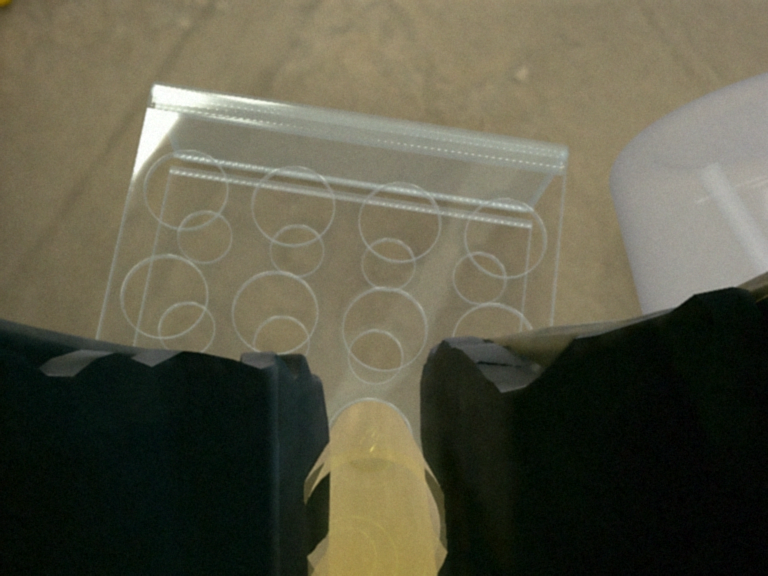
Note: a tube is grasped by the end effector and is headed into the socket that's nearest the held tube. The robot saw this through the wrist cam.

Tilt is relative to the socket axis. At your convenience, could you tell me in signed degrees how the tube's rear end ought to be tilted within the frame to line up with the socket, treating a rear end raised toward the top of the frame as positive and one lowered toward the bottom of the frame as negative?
+10°

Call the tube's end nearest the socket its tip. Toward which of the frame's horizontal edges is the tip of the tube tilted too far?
Toward the top edge

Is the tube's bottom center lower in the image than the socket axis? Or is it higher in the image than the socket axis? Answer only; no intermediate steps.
higher

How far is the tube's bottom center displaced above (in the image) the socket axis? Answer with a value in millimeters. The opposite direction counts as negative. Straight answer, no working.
1
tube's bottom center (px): [370, 435]
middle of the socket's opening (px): [369, 442]
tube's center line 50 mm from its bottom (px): [370, 480]
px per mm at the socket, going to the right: 6.3
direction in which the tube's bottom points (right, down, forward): [-0.02, 0.07, 1.00]
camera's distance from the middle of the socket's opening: 14.9 cm

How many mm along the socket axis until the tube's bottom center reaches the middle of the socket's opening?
Unclear from nearly end-on: probably 0 to 8 mm. A side view would help.
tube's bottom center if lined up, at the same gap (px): [370, 440]
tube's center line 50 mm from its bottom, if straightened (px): [395, 390]
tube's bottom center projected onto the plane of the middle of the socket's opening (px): [369, 437]
